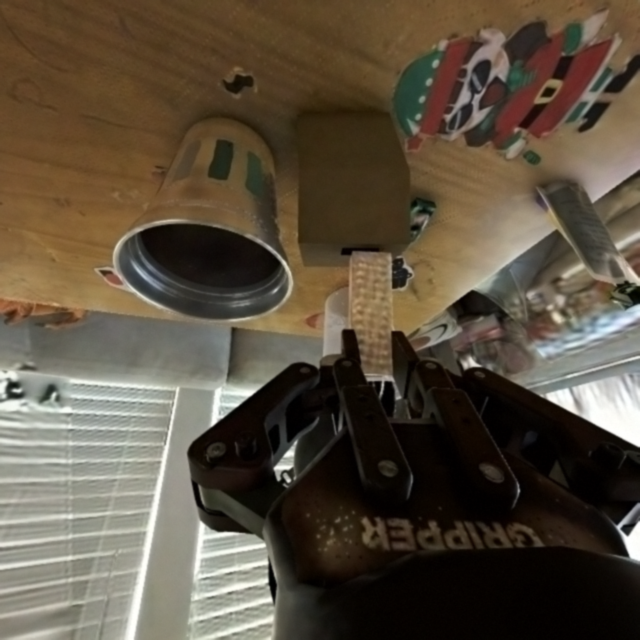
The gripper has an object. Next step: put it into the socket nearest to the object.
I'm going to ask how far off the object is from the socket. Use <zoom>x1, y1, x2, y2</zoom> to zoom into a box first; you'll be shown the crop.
<zoom>300, 210, 490, 400</zoom>
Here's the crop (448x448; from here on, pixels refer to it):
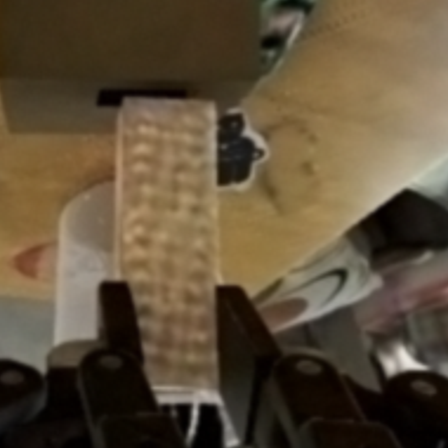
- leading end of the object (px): (164, 110)
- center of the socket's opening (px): (145, 98)
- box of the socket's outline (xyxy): [95, 88, 200, 107]
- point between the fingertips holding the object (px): (165, 318)
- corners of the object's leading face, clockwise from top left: (123, 95), (215, 99), (201, 123), (116, 119)
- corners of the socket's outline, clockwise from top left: (100, 88), (200, 89), (187, 107), (95, 106)
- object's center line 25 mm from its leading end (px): (164, 197)
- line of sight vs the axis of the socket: 74°
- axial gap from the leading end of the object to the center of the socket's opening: 4 mm
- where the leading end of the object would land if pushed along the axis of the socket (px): (164, 95)

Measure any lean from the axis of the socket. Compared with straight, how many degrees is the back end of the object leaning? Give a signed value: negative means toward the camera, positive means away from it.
-10°

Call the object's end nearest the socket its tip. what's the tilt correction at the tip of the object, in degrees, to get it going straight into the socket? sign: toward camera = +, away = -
+10°

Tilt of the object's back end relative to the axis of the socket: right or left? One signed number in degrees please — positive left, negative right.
0

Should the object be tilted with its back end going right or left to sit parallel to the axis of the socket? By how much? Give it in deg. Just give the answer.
0°

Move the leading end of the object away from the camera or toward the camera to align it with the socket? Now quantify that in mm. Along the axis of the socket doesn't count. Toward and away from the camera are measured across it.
Can't tell exactly from this view: somewhere between 3 mm toward and 7 mm away. A closer look or another angle would help.

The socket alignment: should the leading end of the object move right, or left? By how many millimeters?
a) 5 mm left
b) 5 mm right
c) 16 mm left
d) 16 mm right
a

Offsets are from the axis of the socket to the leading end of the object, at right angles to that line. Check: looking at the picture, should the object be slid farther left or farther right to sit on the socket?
Farther left

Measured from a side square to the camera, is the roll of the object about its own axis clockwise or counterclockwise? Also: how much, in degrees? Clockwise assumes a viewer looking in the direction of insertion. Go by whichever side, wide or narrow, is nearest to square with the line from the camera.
11° clockwise
